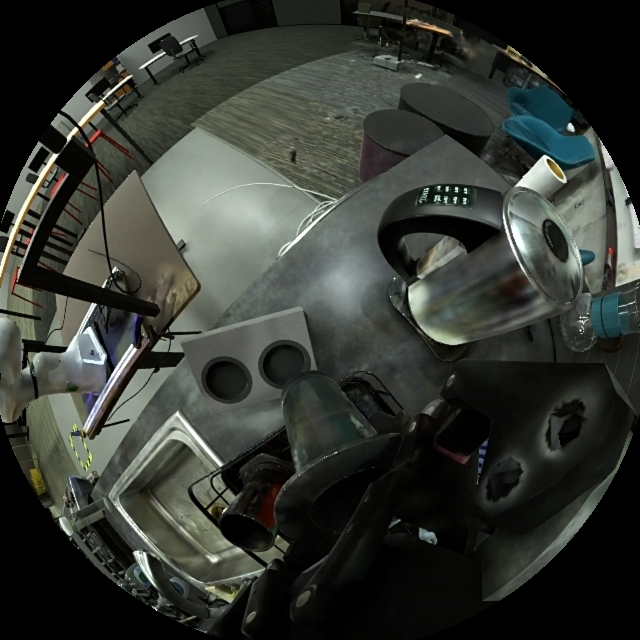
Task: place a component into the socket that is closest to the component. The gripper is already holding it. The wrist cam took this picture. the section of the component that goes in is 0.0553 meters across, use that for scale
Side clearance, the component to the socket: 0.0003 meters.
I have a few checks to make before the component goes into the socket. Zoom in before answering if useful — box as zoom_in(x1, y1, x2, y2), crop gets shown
zoom_in(160, 280, 410, 530)
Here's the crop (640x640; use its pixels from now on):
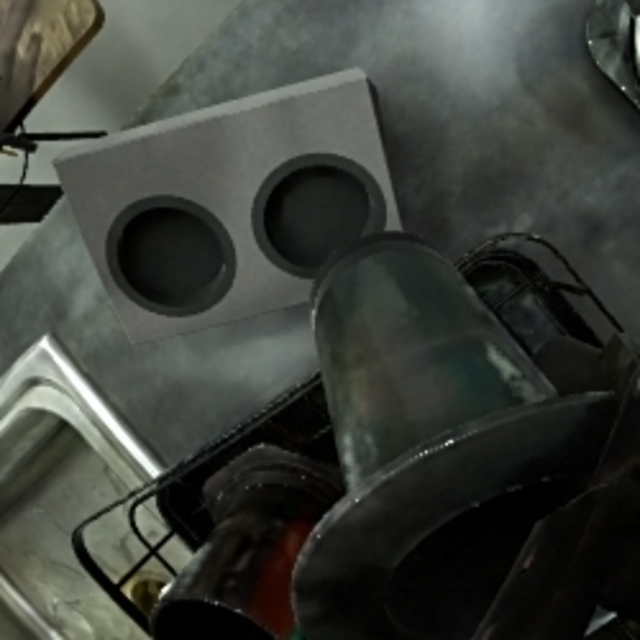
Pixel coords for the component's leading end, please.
[386, 303]
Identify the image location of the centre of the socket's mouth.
[319, 219]
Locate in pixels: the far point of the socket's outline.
[336, 266]
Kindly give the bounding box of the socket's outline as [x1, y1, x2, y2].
[263, 164, 374, 269]
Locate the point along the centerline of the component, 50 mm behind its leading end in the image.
[421, 378]
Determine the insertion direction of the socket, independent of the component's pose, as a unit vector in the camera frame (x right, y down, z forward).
[-0.25, -0.21, 0.95]
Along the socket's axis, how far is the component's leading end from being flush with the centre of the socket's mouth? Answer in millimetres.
Hard to tell from this far: about 77 to 107 mm. A closer look would settle it.
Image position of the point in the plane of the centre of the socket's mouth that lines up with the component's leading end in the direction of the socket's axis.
[347, 208]
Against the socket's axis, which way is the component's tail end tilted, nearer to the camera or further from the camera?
nearer
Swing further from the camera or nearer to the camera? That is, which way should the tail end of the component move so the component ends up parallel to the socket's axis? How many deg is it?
further, 6 degrees
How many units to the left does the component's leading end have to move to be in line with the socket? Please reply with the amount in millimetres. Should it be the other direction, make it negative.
+14.3
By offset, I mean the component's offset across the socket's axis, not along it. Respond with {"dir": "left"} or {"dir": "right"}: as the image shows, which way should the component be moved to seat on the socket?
{"dir": "left"}
